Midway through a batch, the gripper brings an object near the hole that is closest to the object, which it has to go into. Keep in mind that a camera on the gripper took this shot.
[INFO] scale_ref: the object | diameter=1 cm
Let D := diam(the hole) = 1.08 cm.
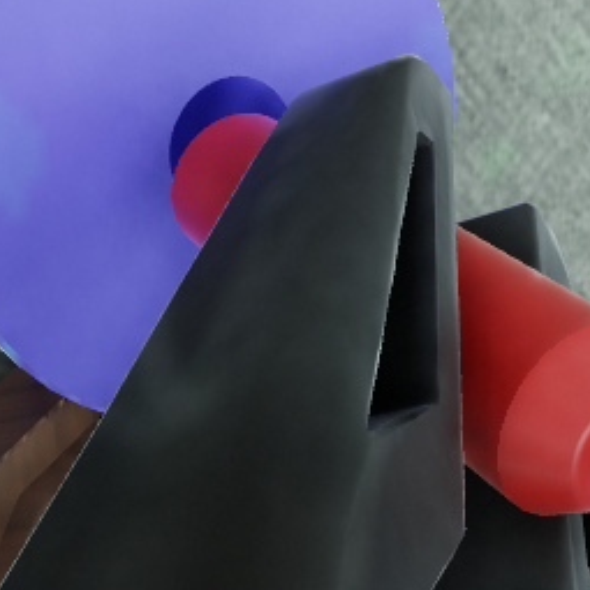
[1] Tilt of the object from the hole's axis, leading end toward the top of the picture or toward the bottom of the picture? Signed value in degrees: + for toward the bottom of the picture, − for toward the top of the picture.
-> -6

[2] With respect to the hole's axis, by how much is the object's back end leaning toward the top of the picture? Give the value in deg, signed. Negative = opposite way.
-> -6

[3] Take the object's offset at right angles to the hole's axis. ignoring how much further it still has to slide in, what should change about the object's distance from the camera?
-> make it farther

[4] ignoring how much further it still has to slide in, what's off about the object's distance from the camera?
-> it's too close

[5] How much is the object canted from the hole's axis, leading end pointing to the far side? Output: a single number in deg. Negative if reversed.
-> 0

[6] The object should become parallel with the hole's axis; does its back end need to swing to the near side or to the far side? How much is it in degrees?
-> 0 degrees

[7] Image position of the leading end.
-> [236, 182]

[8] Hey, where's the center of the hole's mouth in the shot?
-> [233, 146]

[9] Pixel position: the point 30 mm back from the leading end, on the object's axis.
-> [514, 373]

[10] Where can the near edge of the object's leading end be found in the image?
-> [177, 158]

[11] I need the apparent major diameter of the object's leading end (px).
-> 146 px

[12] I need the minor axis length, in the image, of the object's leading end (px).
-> 121 px

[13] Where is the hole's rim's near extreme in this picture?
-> [175, 122]

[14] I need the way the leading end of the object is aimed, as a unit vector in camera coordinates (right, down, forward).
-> [-0.54, -0.32, 0.78]

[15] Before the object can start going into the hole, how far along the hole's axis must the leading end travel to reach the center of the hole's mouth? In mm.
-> 8.7 mm

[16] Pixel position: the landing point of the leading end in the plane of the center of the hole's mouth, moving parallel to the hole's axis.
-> [176, 155]

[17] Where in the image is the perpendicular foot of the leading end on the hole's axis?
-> [295, 171]

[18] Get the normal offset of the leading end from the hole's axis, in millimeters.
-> 4.8 mm
